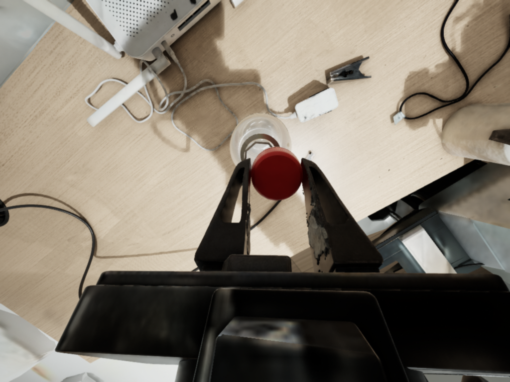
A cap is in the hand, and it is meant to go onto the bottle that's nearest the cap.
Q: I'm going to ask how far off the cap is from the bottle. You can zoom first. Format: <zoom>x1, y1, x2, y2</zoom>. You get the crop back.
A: <zoom>240, 100, 350, 210</zoom>
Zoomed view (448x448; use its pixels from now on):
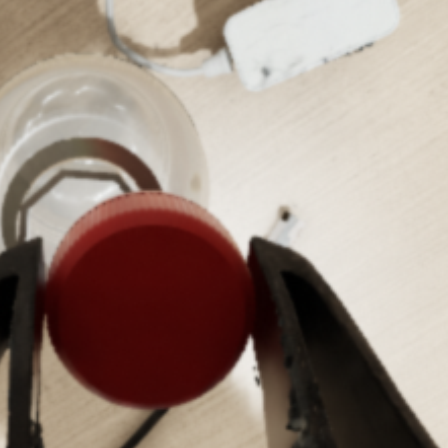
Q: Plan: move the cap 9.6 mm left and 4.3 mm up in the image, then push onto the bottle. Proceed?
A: Yes. It's already straight, so go ahead.
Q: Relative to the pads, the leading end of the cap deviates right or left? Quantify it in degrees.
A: Right, 1 degree
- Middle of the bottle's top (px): [84, 238]
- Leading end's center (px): [145, 288]
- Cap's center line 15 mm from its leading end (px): [149, 314]
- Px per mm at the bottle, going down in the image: 5.5
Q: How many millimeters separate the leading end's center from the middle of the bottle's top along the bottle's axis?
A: Can't tell exactly from nearly end-on: about 14 to 30 mm. A side view would settle it.
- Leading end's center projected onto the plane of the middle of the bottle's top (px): [137, 262]
